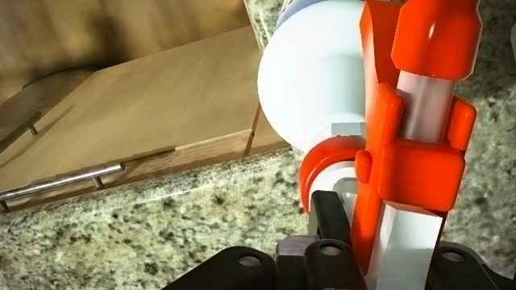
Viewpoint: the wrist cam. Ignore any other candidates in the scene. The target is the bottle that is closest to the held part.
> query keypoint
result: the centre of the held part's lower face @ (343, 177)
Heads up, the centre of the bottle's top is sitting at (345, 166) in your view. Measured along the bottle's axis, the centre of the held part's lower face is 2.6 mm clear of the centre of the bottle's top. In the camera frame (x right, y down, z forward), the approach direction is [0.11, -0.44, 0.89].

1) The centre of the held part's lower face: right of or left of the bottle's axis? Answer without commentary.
left

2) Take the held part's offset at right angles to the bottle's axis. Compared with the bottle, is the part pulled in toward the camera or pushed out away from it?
Pushed out

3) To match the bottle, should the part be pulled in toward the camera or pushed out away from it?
Pulled in

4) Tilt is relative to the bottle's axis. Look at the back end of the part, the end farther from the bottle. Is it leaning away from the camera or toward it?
Toward it

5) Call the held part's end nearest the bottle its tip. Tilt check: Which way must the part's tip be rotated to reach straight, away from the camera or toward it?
The tip must be rotated 6° toward the camera.

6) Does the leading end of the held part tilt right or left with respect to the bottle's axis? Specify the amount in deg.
left, 6 degrees

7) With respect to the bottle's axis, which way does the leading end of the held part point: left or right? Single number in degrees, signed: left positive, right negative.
+6

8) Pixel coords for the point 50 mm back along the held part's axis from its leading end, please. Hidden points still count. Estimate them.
(365, 245)

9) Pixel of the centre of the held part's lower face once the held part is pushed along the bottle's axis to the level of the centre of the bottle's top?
(343, 174)

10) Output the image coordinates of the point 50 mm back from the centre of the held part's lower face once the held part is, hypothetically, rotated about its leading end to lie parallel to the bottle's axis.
(348, 263)

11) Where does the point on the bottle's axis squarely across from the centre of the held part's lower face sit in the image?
(345, 169)
